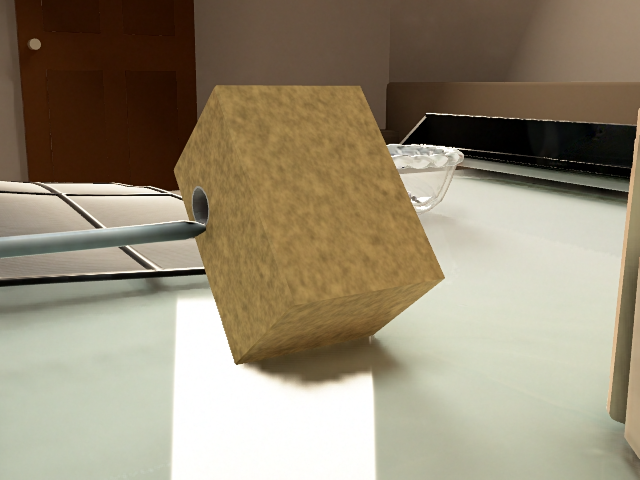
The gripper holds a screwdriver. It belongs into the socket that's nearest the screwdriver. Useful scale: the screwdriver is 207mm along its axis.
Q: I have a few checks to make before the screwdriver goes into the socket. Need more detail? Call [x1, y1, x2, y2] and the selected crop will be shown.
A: [110, 140, 240, 270]
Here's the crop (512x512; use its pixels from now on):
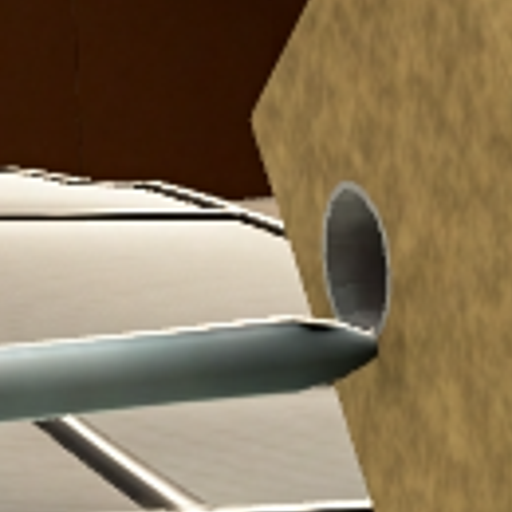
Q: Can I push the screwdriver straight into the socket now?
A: No. Move the screwdriver 6.0 mm up in the image and 2.4 mm farther from the camera. Then guide it straight in.
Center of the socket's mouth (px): [355, 262]
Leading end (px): [375, 346]
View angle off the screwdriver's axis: 68 degrees
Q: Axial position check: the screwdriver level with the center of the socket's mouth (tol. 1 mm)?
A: Yes
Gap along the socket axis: 0.2 mm
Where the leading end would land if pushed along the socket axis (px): [378, 346]
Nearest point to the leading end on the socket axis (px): [353, 263]
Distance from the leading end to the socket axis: 6.5 mm
